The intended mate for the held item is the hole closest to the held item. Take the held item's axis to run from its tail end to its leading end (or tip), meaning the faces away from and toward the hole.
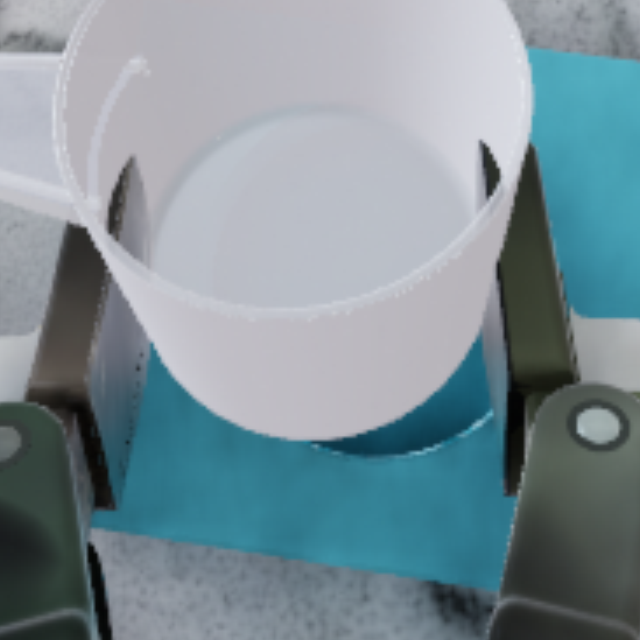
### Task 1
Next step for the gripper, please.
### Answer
Swing the held item's tail end 14° toward the bottom of the picture, pivoting on its leading end. Move the held item 8.0 mm to the right. Then guide it straight in.
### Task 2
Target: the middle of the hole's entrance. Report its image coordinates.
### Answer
x=377, y=270
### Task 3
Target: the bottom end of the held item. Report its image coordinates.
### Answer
x=315, y=264
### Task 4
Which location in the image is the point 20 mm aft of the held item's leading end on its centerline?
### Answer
x=306, y=201
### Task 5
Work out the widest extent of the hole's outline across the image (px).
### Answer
363
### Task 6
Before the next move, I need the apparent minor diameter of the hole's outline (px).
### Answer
358
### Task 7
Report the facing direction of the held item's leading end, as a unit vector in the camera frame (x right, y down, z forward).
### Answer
[0.04, 0.53, 0.85]
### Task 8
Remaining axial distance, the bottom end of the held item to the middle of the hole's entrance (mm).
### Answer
Hard to tell from nearly end-on: about 11 to 32 mm. A look from the side would help.
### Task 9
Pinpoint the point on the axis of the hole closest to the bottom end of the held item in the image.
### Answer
x=378, y=256
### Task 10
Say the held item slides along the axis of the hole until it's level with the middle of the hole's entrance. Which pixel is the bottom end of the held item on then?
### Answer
x=319, y=277
